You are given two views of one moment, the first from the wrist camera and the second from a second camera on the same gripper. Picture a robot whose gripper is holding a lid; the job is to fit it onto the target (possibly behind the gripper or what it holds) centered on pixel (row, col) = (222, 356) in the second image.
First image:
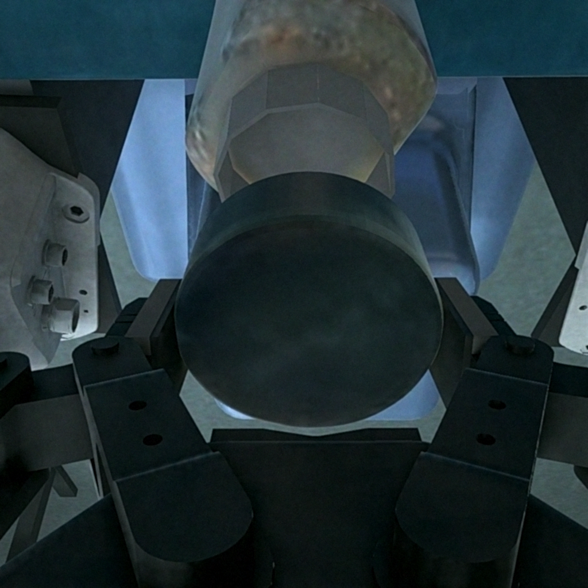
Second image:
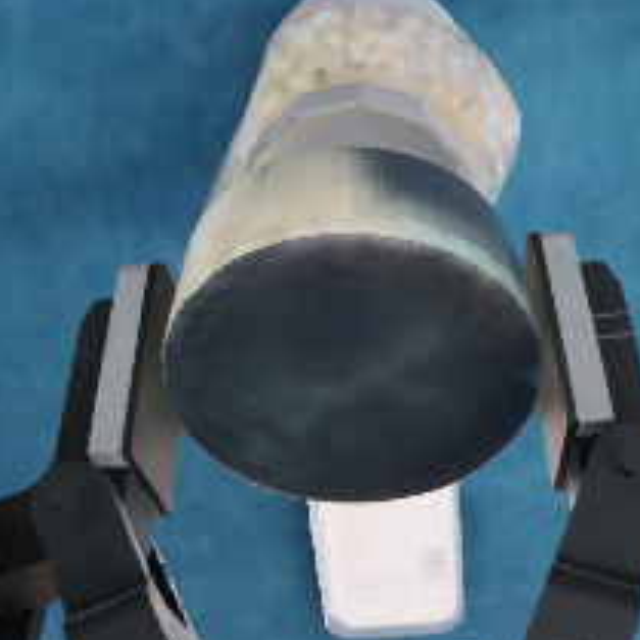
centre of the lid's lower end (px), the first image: (307, 279)
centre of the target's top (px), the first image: (305, 183)
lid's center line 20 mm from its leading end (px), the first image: (308, 327)
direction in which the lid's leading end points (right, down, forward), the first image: [0.01, -0.57, 0.82]
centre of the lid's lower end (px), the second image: (351, 293)
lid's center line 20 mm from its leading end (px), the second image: (352, 371)
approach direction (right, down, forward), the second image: [-0.01, -0.31, 0.95]
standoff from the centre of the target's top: 0.038 m
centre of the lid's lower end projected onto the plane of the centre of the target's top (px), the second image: (354, 220)
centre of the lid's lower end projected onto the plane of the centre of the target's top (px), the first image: (306, 185)
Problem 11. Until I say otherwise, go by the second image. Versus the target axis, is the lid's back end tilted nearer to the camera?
no
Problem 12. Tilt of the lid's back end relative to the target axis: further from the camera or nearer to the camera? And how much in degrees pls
further, 14°
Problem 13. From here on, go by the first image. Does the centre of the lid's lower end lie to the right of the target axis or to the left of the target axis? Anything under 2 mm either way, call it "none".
none
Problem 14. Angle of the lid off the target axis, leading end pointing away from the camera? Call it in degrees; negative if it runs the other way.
14
